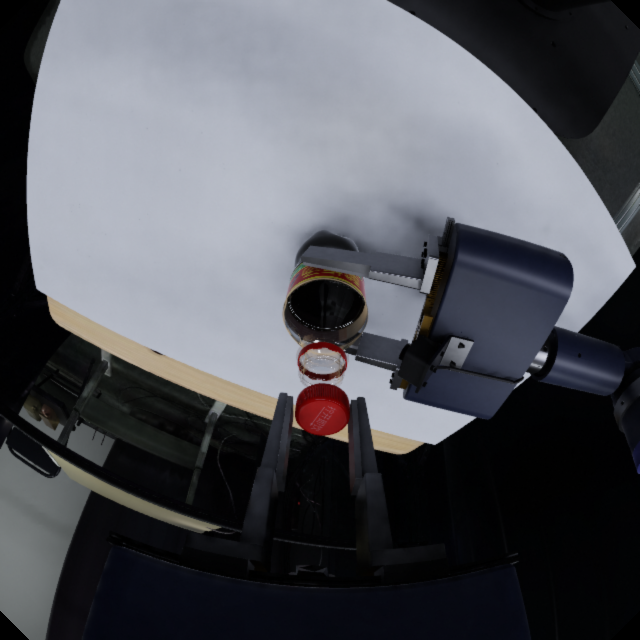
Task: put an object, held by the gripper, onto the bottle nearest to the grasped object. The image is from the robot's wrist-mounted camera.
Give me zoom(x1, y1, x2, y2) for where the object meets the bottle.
zoom(260, 340, 360, 440)
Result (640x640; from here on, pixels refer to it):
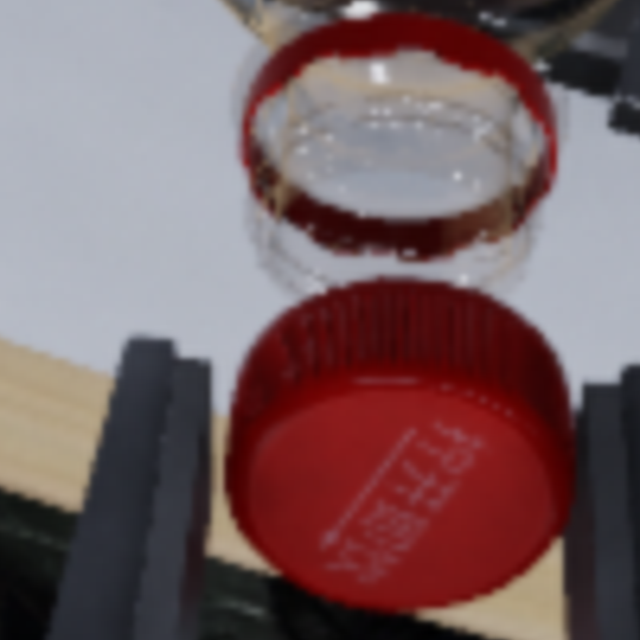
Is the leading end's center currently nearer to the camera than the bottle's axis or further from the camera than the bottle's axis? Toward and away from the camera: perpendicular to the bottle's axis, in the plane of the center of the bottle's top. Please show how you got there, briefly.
Leading end at (402, 406), bottle at (392, 252)
Gap along the axis ≈ 13.1 mm
Pushed straight on, it lands at (408, 291)
Its miss has a component of 38.5 px further from the camera
Scale that way ≈ 6.79 px/mm
Offset = 38.5 / 6.79 = 5.7 mm
Answer: further
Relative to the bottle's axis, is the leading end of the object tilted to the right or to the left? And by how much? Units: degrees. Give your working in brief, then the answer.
Leading end at (402, 406)
10 mm back along its center line: (399, 483)
If it were straight, that would be at (397, 502)
The difference has a component of 1.3 px to the right
At about 11.87 px/mm, that's 1.3 / 11.87 = 0.1 mm
Its back end leans asin(0.1 / 10) = 1° that way, so its leading end points to the left
Answer: 1 degree left
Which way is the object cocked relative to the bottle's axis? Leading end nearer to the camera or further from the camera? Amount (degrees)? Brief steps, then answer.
Leading end at (402, 406)
10 mm back along its center line: (399, 483)
If it were straight, that would be at (397, 502)
The difference has a component of 15.8 px nearer to the camera
At about 6.18 px/mm, that's 15.8 / 6.18 = 2.6 mm
Its back end leans asin(2.6 / 10) = 15° that way, so its leading end points further from the camera
Answer: 15 degrees further
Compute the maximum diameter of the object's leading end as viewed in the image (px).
337
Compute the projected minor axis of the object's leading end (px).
253
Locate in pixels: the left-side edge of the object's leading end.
(233, 397)
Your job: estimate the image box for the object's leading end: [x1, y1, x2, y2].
[233, 273, 570, 526]
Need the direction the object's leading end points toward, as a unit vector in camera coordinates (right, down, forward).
[0.03, -0.42, 0.91]
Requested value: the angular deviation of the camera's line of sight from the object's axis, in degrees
41
